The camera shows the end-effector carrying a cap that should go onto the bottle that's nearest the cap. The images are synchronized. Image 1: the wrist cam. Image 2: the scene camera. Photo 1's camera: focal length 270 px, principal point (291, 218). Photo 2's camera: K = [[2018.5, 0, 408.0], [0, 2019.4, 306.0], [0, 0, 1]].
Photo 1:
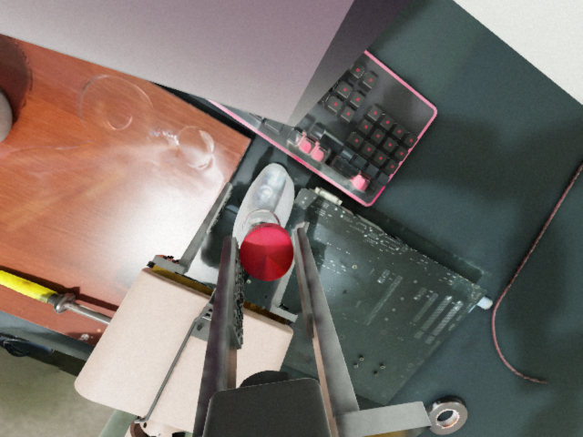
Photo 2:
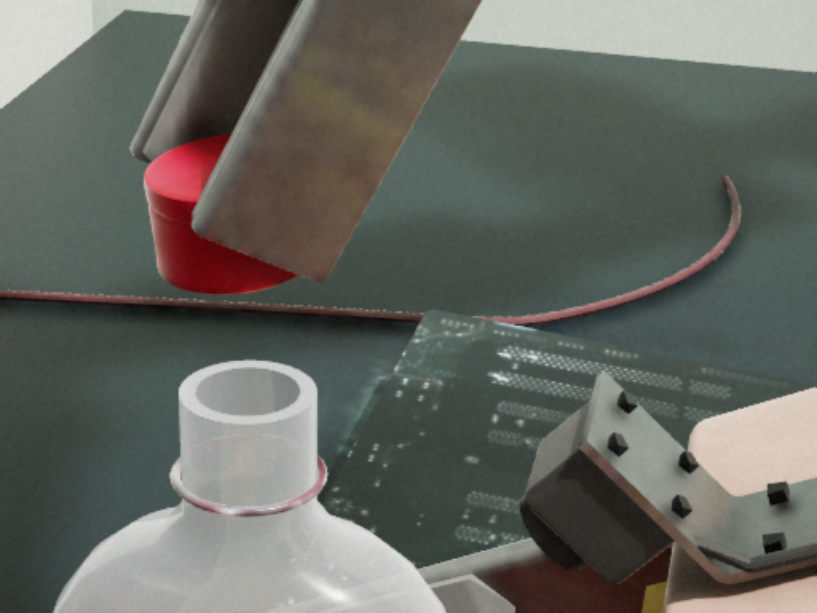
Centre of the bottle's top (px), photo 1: (261, 234)
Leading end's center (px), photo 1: (267, 247)
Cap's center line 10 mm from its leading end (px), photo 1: (267, 251)
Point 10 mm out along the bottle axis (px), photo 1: (260, 239)
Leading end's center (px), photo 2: (242, 254)
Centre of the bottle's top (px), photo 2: (248, 391)
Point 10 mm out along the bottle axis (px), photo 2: (247, 341)
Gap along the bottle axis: 24.9 mm
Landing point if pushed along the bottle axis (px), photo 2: (244, 379)
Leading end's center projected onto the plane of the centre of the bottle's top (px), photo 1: (268, 235)

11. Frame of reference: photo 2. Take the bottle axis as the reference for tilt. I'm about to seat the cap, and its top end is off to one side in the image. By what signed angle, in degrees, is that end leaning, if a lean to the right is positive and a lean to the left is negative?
-7°

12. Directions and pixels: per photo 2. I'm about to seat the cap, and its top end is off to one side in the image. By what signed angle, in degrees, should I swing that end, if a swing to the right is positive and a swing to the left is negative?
7°

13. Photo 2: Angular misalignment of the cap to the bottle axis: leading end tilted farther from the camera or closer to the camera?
Farther

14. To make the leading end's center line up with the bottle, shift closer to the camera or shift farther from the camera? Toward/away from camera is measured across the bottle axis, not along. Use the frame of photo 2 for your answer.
Closer

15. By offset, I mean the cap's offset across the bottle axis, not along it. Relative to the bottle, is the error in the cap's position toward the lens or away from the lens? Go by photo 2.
Away from the lens
